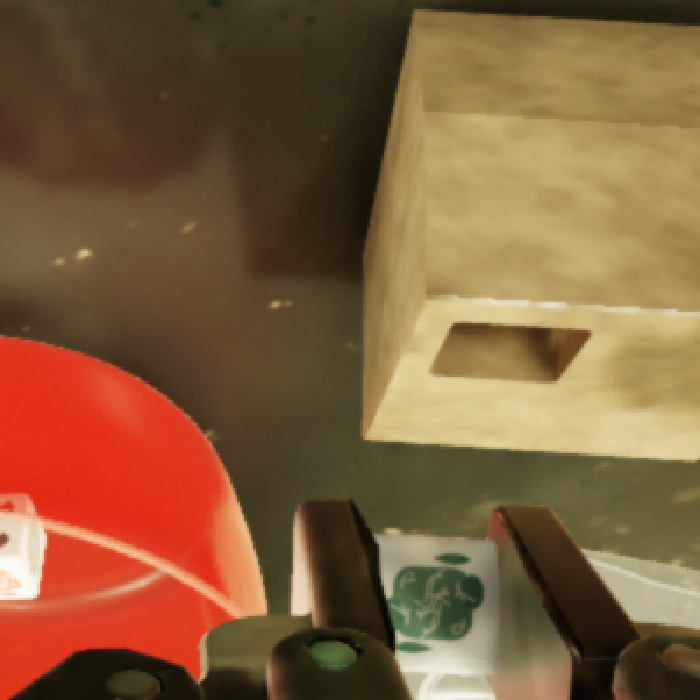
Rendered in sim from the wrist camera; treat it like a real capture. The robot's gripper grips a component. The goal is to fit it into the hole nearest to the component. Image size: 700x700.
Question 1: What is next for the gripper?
Tilt the component's tail end 11 degrees towards the camera, pivoting on its leading end. Move the component 11.1 mm right and 2.9 mm away from the camera. Then push it straight in.
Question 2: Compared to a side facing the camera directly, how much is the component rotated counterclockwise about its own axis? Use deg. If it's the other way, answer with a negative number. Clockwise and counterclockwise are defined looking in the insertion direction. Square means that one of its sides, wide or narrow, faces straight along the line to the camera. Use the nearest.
-11
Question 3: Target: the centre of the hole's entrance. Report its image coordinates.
(507, 353)
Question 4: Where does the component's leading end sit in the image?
(420, 541)
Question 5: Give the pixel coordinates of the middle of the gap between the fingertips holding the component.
(419, 578)
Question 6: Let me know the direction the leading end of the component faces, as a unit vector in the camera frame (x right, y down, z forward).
[0.05, -0.98, 0.19]
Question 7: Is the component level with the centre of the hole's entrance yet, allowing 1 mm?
no
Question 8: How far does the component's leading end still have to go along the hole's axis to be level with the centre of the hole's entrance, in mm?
26.3 mm
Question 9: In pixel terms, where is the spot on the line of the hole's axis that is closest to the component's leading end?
(512, 548)
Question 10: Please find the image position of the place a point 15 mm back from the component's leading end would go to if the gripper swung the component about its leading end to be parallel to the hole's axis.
(420, 662)
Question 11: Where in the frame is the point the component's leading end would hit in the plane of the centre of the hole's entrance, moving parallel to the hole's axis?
(419, 347)
